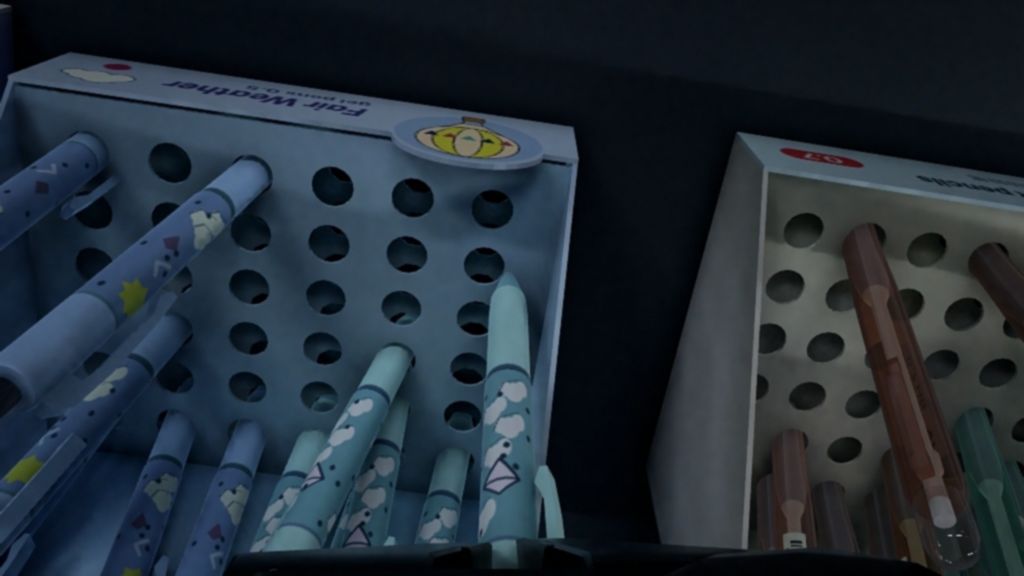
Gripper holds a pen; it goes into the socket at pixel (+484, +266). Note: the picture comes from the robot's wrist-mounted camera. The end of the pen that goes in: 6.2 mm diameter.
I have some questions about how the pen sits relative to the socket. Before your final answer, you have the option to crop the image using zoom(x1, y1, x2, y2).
zoom(440, 200, 590, 350)
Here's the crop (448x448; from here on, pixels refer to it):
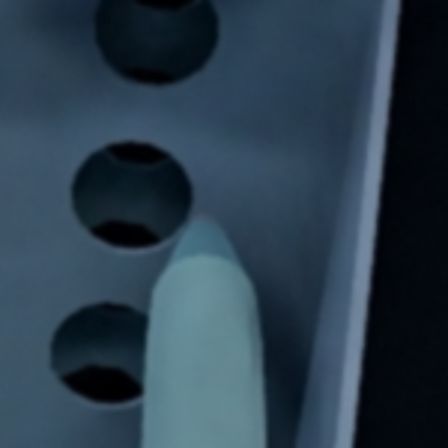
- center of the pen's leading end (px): (203,223)
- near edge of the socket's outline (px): (134,140)
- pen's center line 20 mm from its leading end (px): (204,336)
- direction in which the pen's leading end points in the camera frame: [0.00, -0.51, 0.86]
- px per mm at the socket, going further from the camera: 9.6
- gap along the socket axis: 1.7 mm
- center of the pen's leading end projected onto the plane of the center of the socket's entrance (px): (204,216)
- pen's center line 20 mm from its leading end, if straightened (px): (202,316)

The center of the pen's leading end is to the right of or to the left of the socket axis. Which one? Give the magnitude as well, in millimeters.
7.0 mm right

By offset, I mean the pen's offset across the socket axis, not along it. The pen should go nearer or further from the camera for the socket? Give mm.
Nearer, 1.6 mm.

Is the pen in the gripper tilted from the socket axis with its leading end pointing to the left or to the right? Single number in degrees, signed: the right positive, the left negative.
-1

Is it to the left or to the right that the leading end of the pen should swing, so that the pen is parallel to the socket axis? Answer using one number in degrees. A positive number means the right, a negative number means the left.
+1

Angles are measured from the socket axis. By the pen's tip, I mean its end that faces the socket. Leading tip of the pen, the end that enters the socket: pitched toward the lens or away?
Toward the lens

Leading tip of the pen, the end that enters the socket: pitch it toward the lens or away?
Away
